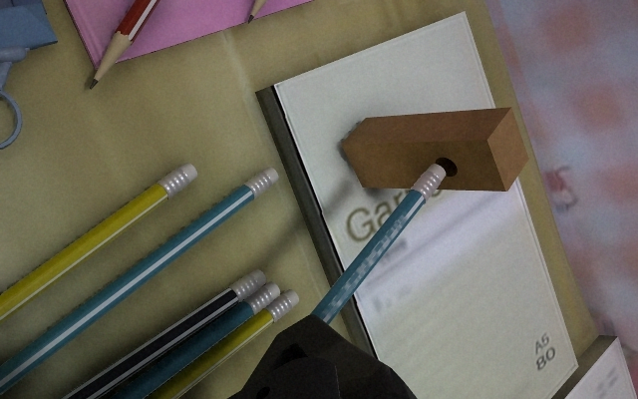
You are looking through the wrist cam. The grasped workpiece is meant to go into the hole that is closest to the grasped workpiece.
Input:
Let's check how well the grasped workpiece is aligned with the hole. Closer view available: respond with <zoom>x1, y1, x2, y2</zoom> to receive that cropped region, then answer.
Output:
<zoom>370, 120, 480, 230</zoom>
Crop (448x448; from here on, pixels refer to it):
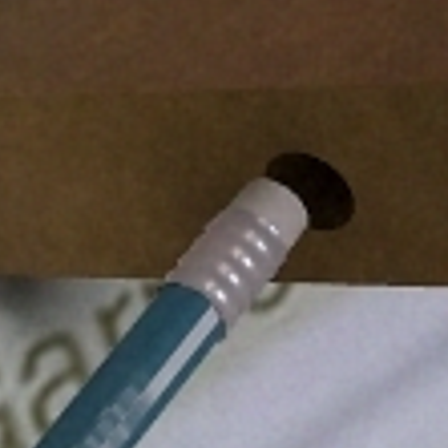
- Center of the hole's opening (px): (309, 191)
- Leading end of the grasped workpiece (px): (279, 202)
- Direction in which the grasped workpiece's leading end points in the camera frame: [0.59, -0.66, 0.46]
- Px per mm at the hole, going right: 11.0
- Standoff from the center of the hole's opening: 0.0046 m
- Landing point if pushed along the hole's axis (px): (302, 172)
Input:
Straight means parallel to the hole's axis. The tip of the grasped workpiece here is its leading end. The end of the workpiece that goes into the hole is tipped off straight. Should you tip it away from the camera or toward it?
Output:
away
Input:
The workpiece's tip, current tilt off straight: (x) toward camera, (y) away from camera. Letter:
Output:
x
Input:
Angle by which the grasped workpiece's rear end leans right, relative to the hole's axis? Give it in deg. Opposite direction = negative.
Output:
-1
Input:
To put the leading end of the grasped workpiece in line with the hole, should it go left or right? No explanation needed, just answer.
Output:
Right
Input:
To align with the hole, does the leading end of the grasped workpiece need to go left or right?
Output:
Right
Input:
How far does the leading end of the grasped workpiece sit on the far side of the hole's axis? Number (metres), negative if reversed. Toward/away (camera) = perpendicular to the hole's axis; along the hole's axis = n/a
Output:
-0.0015
